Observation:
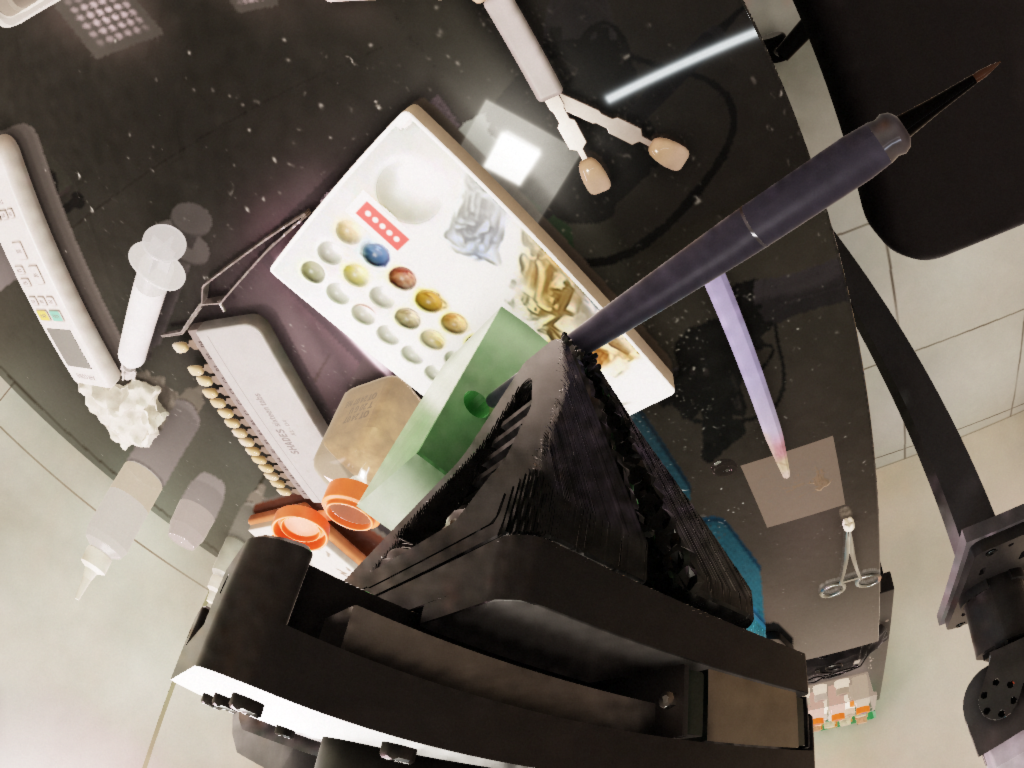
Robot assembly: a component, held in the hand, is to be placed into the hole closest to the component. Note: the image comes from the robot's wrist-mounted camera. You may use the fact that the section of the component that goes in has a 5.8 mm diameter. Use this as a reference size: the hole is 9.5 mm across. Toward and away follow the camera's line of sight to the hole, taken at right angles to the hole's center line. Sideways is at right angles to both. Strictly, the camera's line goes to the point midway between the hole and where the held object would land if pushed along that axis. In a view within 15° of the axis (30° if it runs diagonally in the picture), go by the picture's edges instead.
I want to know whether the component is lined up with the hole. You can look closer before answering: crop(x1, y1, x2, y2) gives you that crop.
crop(450, 340, 550, 440)
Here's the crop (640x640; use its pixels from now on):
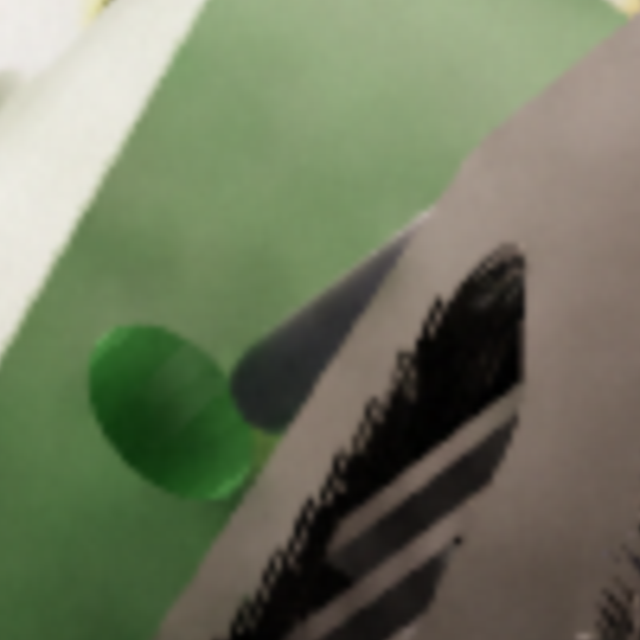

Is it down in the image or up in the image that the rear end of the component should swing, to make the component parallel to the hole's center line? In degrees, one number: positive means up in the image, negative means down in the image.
+4

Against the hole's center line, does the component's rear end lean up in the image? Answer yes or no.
no

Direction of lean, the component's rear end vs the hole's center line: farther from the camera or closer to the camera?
closer

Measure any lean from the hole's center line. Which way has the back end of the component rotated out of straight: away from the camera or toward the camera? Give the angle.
Toward the camera, 8°

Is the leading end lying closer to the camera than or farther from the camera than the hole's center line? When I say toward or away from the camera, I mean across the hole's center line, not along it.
farther

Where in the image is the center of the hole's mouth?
[171, 410]

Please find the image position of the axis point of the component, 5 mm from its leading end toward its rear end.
[316, 361]

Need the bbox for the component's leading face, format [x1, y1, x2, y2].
[217, 355, 298, 445]

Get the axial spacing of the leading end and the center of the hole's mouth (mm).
1 mm

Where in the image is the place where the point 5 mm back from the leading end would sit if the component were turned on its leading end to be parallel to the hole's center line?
[319, 348]
